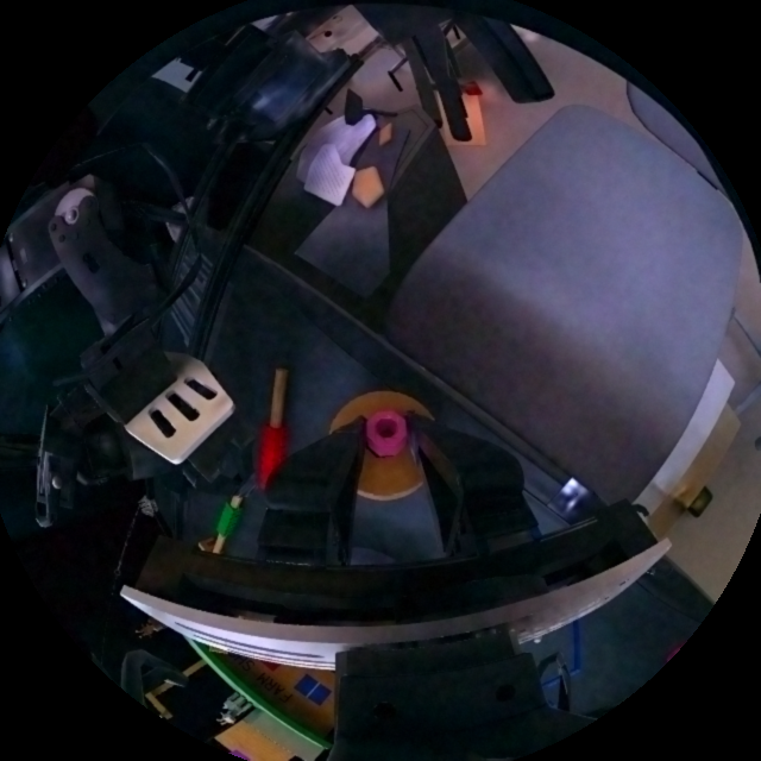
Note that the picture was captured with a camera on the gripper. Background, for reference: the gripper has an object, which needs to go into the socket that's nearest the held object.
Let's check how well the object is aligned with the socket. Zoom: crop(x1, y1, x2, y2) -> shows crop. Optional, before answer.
crop(310, 390, 430, 510)
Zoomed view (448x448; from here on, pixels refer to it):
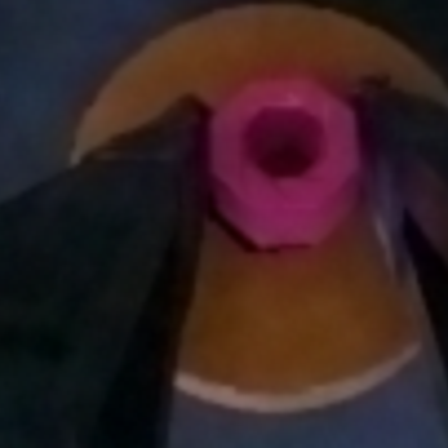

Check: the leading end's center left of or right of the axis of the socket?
right

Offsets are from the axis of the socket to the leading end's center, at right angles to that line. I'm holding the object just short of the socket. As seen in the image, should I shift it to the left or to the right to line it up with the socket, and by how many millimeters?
To the left, 2 mm

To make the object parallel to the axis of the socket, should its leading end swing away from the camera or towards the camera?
away

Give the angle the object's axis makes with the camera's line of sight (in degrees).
26 degrees

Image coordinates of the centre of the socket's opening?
x=273, y=184

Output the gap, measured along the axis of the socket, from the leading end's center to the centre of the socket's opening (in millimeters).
3 mm

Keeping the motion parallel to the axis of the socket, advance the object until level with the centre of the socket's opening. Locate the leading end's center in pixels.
x=285, y=190

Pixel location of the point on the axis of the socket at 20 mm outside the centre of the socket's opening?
x=271, y=131

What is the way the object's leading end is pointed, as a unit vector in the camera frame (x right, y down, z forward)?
[0.03, 0.62, 0.79]

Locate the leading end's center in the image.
x=285, y=183

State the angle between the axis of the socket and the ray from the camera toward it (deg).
21 degrees
